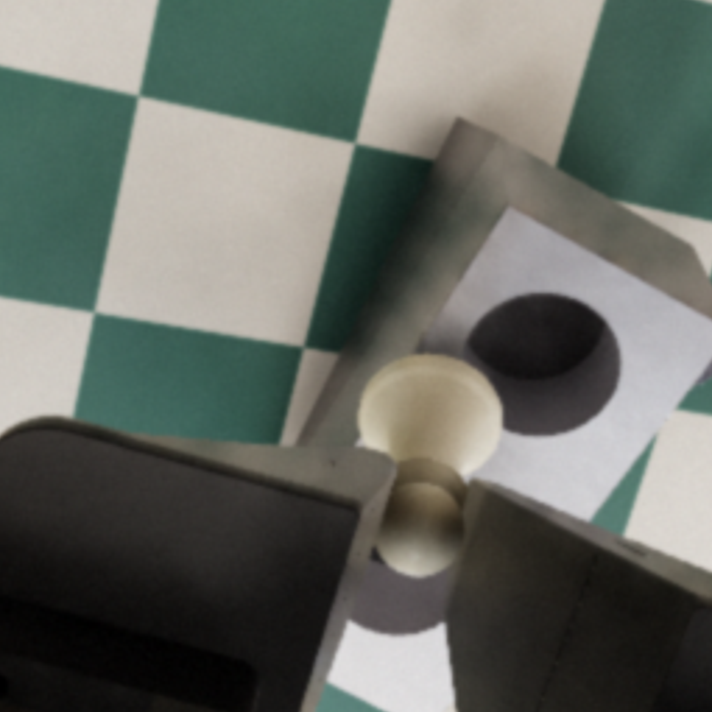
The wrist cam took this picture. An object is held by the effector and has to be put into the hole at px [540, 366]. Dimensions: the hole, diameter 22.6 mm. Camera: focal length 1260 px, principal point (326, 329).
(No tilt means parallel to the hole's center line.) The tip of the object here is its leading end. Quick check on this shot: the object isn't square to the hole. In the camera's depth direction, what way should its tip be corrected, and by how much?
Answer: Away from the camera, 7.3°
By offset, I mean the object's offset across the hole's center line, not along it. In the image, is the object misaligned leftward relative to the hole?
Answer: Yes
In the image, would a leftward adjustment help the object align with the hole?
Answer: No
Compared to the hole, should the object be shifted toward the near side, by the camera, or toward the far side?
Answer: Toward the near side, 5.6 mm.
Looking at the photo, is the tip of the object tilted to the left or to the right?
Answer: To the right.
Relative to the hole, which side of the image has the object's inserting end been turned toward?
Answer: Right
